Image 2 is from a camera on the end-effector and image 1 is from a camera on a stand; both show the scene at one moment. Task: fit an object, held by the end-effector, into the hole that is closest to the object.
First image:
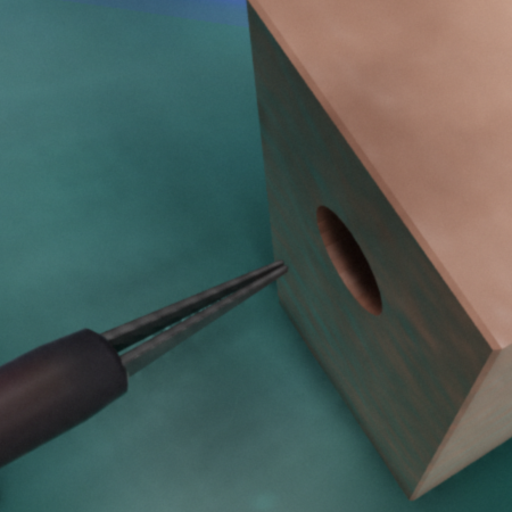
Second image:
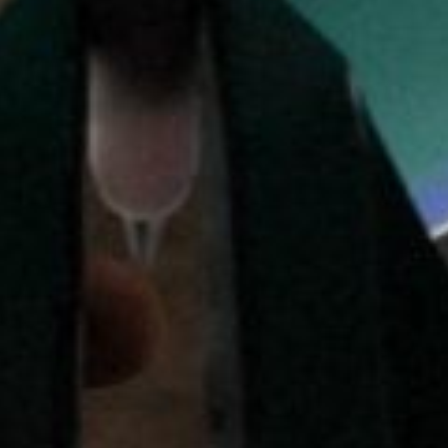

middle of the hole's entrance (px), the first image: (348, 261)
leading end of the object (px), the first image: (285, 265)
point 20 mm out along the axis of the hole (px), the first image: (192, 344)
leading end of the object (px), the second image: (143, 265)
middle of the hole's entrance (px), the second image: (91, 321)
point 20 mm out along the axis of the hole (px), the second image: (104, 221)
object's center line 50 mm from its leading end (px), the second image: (145, 43)
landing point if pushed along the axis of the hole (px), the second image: (138, 293)
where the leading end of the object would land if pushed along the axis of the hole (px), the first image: (327, 243)
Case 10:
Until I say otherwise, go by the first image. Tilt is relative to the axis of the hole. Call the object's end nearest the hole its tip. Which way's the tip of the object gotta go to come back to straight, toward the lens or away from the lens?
Toward
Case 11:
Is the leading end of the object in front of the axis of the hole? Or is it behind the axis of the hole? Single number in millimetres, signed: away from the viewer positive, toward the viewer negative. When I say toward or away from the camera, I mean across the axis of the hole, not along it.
5
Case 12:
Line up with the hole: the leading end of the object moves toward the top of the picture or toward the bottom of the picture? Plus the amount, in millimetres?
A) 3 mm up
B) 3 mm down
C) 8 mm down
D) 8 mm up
B
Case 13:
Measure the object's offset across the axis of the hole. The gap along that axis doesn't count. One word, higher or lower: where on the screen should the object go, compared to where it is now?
lower
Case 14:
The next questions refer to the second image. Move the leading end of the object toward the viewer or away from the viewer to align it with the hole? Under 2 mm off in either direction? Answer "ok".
toward
